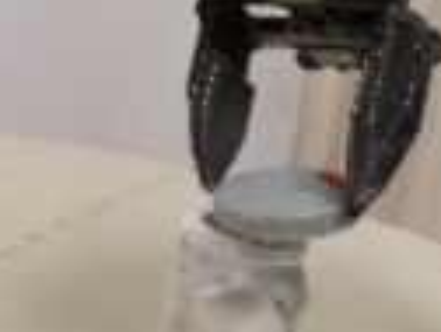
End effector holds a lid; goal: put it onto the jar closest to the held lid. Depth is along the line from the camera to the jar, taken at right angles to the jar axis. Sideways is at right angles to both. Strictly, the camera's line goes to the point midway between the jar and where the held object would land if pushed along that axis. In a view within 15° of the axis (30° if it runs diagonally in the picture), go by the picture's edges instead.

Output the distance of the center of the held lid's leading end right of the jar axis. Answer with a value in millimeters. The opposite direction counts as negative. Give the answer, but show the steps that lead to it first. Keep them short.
Leading end at x=287, y=212, jar at x=247, y=224
Gap along the axis ≈ 10.5 mm
Pushed straight on, it lands at x=282, y=239
Its miss has a component of 37.6 px right
Scale that way ≈ 2.86 px/mm
Offset = 37.6 / 2.86 = 13.1 mm
Answer: 13.1
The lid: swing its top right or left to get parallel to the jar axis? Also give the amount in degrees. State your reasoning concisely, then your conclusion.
Leading end at x=287, y=212
10 mm back along its center line: x=284, y=185
If it were straight, that would be at x=292, y=185
The difference has a component of 8.0 px left
At about 3.0 px/mm, that's 8.0 / 3.0 = 2.7 mm
Its top leans asin(2.7 / 10) = 16° that way, so its leading end points right
Answer: Right, 16 degrees
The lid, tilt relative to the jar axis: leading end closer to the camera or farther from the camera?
Farther
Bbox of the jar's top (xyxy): [186, 206, 307, 246]
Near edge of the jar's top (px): x=242, y=241
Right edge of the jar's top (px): x=307, y=239
